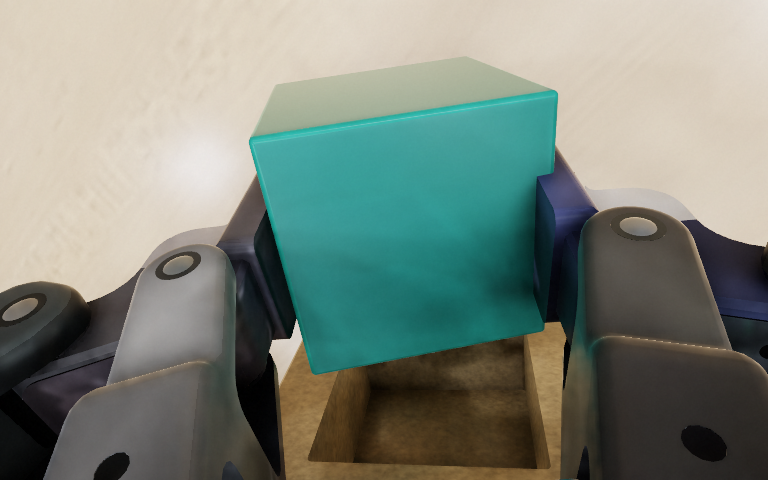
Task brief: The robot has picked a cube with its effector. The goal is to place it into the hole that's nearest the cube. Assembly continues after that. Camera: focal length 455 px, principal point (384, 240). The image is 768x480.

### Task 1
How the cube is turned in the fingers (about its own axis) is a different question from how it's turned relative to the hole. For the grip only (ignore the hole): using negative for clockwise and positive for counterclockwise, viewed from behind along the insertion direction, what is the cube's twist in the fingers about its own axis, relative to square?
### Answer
10°
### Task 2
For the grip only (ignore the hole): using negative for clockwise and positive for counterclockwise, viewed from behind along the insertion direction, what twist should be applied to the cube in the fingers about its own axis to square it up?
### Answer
-10°
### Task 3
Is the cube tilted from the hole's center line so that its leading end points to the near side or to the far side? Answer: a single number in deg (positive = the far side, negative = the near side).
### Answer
4
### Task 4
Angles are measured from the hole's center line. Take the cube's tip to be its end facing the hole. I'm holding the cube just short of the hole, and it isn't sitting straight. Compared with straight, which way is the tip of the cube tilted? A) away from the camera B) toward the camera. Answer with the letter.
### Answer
A
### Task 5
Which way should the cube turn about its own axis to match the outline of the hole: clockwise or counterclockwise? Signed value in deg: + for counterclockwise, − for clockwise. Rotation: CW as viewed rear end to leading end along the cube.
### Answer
-16
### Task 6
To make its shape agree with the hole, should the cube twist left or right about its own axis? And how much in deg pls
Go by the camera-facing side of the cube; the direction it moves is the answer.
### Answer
left, 16°
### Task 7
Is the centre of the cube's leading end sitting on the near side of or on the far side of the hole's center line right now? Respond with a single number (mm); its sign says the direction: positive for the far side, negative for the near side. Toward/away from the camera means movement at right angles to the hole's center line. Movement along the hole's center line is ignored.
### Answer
6.0
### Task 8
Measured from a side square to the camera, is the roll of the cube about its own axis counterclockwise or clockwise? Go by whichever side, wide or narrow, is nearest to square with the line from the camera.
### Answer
counterclockwise
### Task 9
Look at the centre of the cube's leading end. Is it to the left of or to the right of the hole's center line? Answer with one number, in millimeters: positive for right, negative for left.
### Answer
-2.0
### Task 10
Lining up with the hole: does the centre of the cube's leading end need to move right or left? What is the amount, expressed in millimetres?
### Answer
right, 2.0 mm
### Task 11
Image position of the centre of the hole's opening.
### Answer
(430, 377)
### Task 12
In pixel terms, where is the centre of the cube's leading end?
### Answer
(409, 287)
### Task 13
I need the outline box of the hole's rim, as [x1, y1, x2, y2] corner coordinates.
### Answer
[306, 315, 552, 470]
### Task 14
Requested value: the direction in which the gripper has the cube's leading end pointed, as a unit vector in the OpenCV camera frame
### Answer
[0.12, 0.87, 0.48]
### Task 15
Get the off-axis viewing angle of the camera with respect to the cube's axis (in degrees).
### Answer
55°
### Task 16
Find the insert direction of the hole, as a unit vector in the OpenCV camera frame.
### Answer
[0.15, 0.89, 0.42]
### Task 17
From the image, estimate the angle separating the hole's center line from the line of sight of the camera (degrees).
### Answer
48°
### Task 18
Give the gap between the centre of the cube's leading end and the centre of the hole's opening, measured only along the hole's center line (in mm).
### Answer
21.5 mm
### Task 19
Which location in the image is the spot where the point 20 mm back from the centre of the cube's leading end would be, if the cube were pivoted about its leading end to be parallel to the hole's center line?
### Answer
(397, 206)
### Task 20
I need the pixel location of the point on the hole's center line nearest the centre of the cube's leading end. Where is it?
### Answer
(420, 301)
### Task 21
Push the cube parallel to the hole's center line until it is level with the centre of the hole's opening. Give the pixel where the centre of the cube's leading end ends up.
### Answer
(420, 361)
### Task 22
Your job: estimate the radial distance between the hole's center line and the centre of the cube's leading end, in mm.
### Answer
6.4 mm
